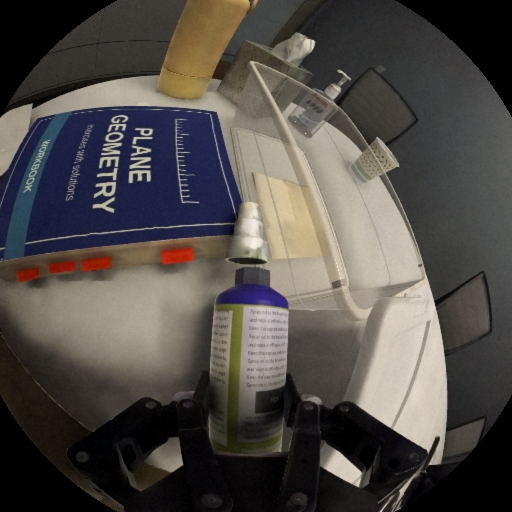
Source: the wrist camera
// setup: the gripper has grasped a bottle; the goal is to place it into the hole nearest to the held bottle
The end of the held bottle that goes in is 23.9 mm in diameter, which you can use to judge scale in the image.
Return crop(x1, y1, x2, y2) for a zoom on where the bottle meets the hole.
crop(170, 230, 330, 390)
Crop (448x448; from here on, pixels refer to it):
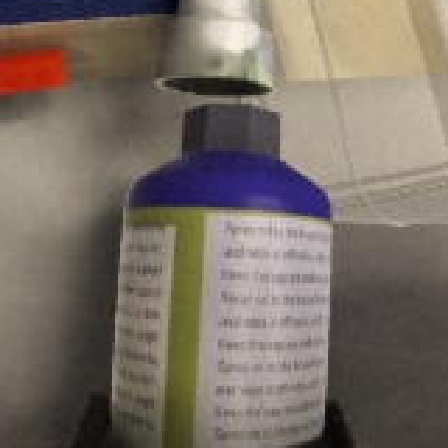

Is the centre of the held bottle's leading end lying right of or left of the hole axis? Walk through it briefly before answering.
Leading end at (233, 118), hole at (213, 87)
Gap along the axis ≈ 8.2 mm
Pushed straight in, it lands at (235, 87)
Its miss has a component of 22.5 px right
Scale that way ≈ 3.85 px/mm
Offset = 22.5 / 3.85 = 5.8 mm
=> right

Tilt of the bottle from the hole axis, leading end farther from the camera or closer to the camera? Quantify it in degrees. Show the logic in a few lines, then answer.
If it were straight, the bottle would be seen about 83° from end-on
It's seen about 73° from end-on
Its rear end leans 83 - 73 = 10° closer to the camera, so its leading end points farther from the camera
=> farther, 10°
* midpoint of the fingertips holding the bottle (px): (214, 424)
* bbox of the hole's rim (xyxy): [162, 77, 264, 96]
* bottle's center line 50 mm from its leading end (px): (223, 317)
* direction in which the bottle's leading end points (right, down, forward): [0.05, -0.93, 0.36]
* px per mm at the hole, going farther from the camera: 0.6
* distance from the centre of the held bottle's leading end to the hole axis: 6.5 mm
